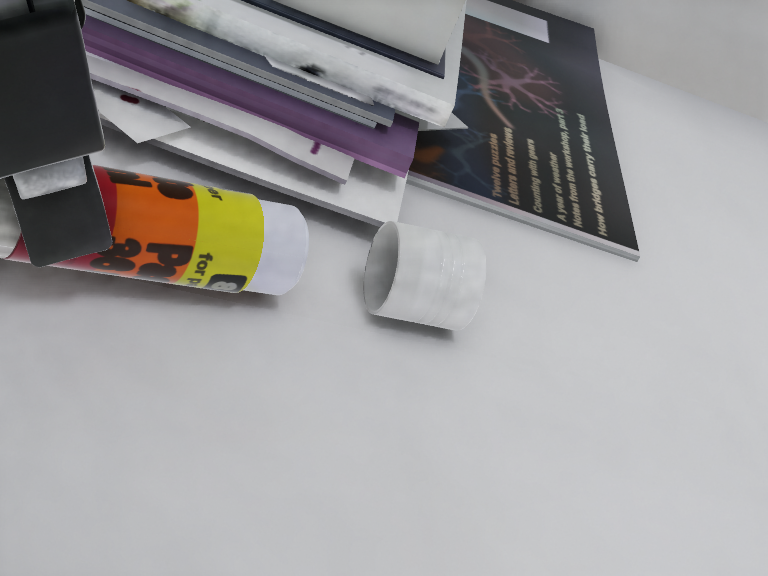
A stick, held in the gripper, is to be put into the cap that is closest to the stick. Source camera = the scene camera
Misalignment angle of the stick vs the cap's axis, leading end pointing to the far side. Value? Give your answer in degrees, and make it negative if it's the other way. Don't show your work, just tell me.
+10
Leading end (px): (290, 251)
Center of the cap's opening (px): (380, 267)
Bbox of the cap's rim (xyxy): [364, 224, 398, 310]
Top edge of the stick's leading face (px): (297, 210)
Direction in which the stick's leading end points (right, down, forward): [0.85, 0.13, 0.50]
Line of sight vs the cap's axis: 70°
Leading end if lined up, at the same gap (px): (289, 248)
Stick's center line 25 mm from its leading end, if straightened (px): (209, 235)
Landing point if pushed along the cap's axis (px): (382, 269)
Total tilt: 10°
